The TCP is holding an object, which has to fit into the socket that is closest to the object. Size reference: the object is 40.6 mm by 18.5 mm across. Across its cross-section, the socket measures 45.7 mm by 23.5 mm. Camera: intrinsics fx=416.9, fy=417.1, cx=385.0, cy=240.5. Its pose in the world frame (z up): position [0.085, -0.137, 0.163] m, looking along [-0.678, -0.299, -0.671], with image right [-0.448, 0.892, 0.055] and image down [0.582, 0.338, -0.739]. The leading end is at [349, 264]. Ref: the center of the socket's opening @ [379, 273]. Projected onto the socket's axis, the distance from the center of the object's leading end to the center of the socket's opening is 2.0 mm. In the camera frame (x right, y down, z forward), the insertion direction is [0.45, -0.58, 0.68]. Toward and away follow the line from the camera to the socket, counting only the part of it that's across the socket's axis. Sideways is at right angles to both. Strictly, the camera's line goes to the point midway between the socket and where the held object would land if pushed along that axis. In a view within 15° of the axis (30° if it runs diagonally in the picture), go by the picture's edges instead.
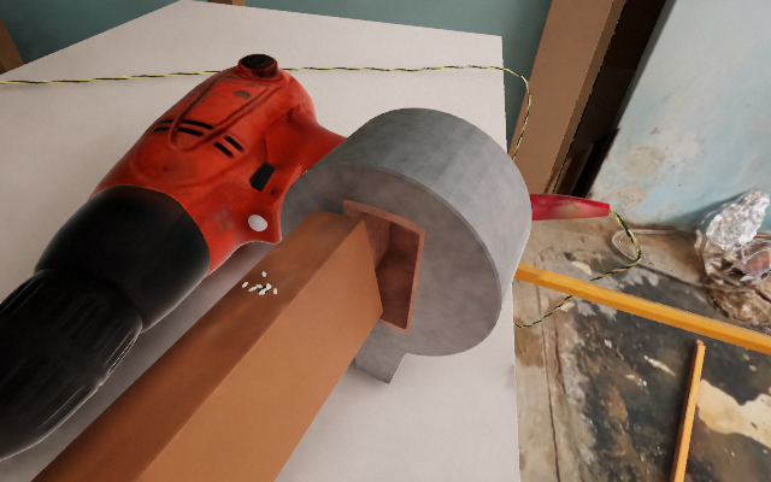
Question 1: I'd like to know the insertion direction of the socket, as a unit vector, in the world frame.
[-1.00, 0.00, 0.00]
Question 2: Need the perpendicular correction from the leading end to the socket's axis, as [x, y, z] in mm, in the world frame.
[0.0, 9.7, -0.9]
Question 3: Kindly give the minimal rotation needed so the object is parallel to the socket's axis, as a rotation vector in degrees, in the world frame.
[0, -1, 0]
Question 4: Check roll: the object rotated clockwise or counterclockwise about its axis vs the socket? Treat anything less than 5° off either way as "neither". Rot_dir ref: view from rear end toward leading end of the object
Counterclockwise
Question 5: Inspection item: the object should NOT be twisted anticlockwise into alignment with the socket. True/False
True
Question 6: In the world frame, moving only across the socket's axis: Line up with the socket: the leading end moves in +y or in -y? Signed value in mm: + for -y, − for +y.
-9.7
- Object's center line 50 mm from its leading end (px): [245, 393]
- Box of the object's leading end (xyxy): [311, 208, 383, 313]
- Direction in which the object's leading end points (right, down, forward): [0.45, -0.59, 0.67]
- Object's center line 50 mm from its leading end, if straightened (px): [245, 392]
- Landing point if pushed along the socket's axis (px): [353, 260]
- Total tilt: 1°
